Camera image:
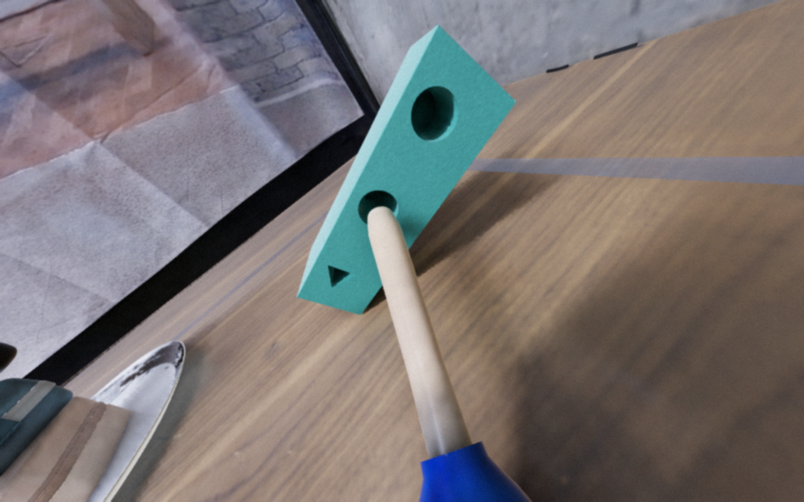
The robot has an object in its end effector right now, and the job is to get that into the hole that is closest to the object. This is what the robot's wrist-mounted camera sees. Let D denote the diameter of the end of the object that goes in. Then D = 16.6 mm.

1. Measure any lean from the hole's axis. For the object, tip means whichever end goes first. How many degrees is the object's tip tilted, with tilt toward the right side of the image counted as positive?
-5°
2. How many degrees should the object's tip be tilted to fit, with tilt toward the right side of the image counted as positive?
5°
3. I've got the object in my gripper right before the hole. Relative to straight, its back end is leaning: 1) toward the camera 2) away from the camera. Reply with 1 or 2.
2
